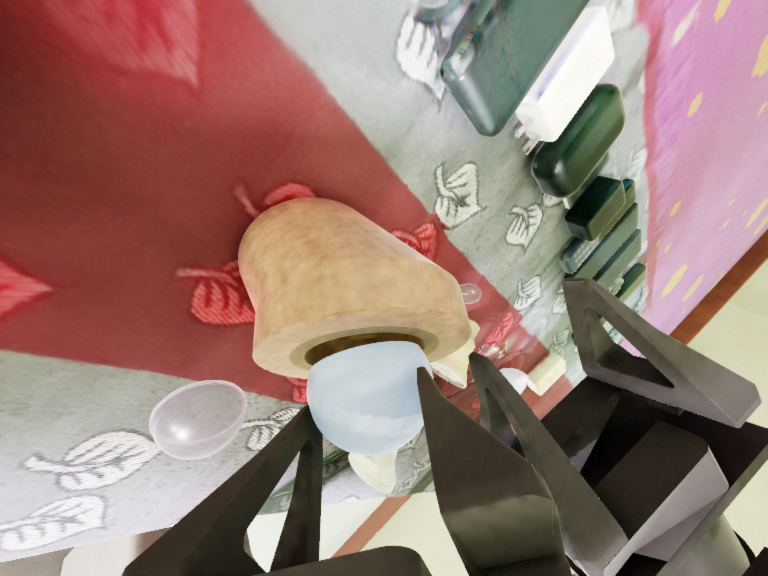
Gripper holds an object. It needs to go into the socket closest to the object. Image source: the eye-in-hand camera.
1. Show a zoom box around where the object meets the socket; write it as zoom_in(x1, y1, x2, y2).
zoom_in(260, 300, 480, 520)
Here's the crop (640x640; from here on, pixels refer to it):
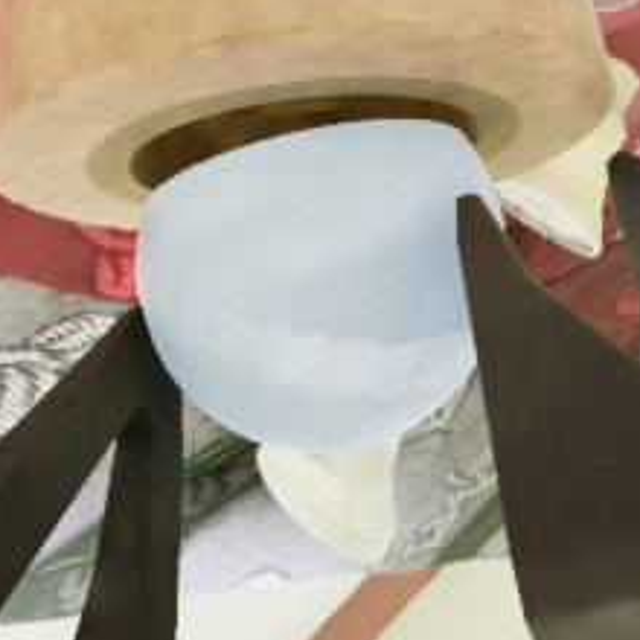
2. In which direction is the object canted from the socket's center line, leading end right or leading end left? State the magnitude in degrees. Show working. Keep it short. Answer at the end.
Leading end at (309, 179)
30 mm back along its center line: (346, 362)
If it were straight, that would be at (328, 365)
The difference has a component of 18.2 px right
At about 6.29 px/mm, that's 18.2 / 6.29 = 2.9 mm
Its tail end leans asin(2.9 / 30) = 6° that way, so its leading end points left
Answer: left, 6 deg
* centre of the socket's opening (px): (309, 157)
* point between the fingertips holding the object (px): (312, 279)
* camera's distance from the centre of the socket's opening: 16.3 cm
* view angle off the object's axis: 75 deg
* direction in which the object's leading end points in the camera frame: [-0.22, -0.86, 0.46]
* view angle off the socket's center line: 73 deg
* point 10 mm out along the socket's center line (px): (315, 213)
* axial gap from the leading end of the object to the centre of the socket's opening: 4.2 mm
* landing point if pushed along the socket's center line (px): (307, 156)
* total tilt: 6 deg
